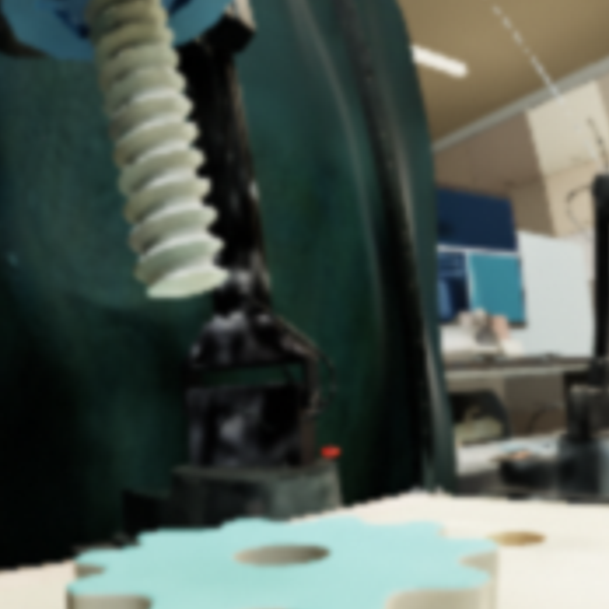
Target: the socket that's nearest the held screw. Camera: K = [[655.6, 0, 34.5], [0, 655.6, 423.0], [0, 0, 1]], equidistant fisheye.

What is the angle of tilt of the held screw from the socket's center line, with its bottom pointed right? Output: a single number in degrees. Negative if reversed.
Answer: +3.8
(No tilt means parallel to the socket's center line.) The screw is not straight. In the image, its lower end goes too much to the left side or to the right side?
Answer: right
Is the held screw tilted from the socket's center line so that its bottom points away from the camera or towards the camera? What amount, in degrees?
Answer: towards, 2.0 degrees
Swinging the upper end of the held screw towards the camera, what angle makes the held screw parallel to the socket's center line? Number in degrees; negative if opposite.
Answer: +2.0
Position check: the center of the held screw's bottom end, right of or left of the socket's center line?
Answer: left
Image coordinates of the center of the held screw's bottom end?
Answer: (188,289)
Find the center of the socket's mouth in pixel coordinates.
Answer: (281,553)
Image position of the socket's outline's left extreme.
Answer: (232,556)
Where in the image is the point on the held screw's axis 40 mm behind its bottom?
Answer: (132,27)
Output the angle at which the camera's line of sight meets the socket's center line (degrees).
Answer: 77.3 degrees
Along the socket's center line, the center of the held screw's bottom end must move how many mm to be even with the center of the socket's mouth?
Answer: 33 mm
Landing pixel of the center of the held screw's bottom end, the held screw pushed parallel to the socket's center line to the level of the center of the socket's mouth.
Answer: (207,554)
